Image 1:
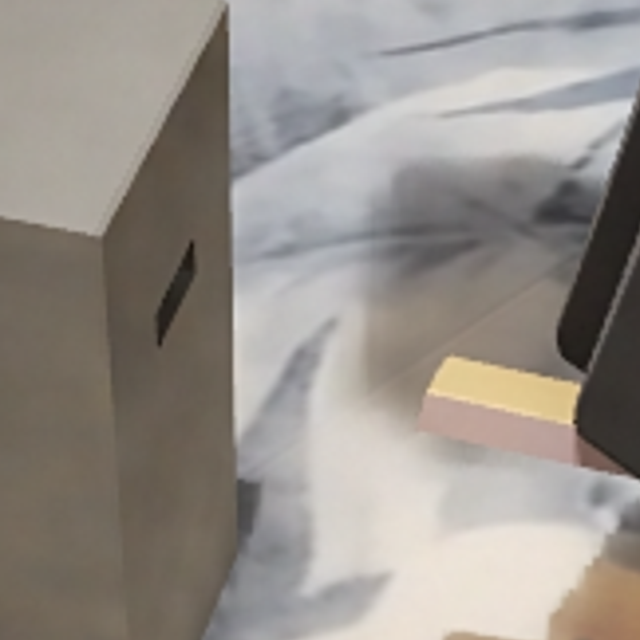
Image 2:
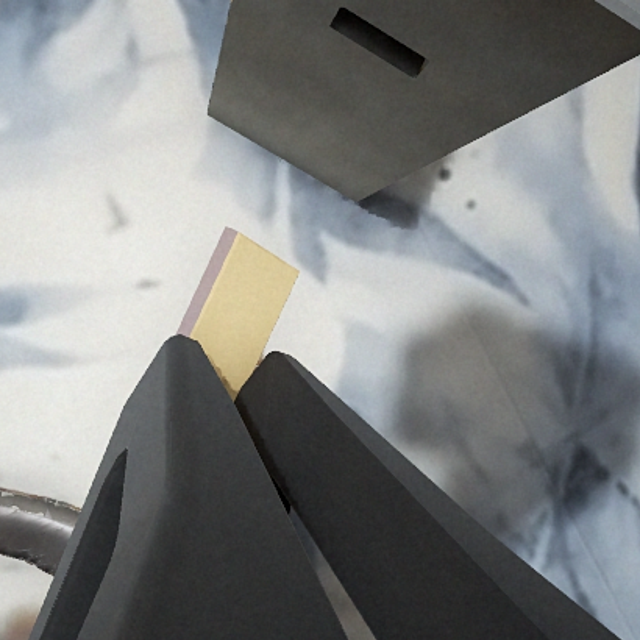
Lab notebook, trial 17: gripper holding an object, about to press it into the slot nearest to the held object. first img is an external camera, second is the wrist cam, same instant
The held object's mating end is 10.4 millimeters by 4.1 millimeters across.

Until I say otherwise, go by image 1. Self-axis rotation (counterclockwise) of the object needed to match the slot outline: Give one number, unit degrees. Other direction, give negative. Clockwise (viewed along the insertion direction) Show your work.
Across its leading end, its midline runs from (421, 409) to (430, 369)
Matched to the slot, that would run from (422, 405) to (429, 374)
So it's rolled about 24° clockwise
Answer: 24
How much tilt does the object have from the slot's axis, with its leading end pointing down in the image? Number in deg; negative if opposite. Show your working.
Leading end at (426, 389)
10 mm back along its center line: (533, 413)
If it were straight, that would be at (534, 410)
The difference has a component of 3.0 px down in the image
At about 10.97 px/mm, that's 3.0 / 10.97 = 0.3 mm
Its back end leans asin(0.3 / 10) = 2° that way, so its leading end points up in the image
Answer: -2
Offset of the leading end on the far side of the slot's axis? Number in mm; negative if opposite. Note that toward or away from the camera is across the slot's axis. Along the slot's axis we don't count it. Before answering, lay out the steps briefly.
Image 1: leading end at (426, 389), slot at (176, 292)
Image 2: leading end at (266, 245), slot at (379, 43)
Let g be the gap along the axis, d the offset away from image 1's camera, and s the offset downward in image 1
s ≈ 4.3 mm
In image 1 it looks 23.4 mm out along the axis: 0.97 g + 0.24 d = 23.4
In image 2 it looks -0.2 mm across the axis (right is positive): 0.64 d - 0.77 s = -0.2
Solving: g = 22.9 mm, d = 4.9 mm
Answer: 4.9
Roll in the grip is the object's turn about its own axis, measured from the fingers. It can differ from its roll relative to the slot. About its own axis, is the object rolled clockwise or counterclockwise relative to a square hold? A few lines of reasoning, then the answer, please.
Across its leading end, its midline runs from (421, 409) to (430, 369)
Square in the fingers, that would run from (421, 408) to (430, 371)
So it's rolled about 9° clockwise
Answer: clockwise
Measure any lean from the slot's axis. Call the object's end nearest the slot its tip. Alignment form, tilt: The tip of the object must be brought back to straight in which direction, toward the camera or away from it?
The tip must be brought back 8° away from the camera.
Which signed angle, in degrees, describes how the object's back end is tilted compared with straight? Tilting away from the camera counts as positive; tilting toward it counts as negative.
+8°
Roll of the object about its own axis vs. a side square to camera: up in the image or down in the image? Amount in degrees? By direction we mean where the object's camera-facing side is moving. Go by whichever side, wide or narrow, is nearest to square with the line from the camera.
down, 21°
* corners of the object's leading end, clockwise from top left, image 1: (435, 350), (426, 390), (416, 430), (425, 389)
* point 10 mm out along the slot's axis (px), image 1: (286, 314)
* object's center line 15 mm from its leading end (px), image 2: (213, 357)
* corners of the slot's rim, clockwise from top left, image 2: (341, 5), (433, 62), (414, 79), (328, 26)
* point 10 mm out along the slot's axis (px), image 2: (332, 129)
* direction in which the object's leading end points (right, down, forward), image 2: [0.41, -0.89, -0.20]
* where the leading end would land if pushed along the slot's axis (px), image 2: (363, 69)
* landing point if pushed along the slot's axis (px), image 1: (179, 341)
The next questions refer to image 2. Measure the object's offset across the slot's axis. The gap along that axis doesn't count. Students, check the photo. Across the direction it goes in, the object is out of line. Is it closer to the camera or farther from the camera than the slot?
Farther
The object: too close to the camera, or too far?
Too far
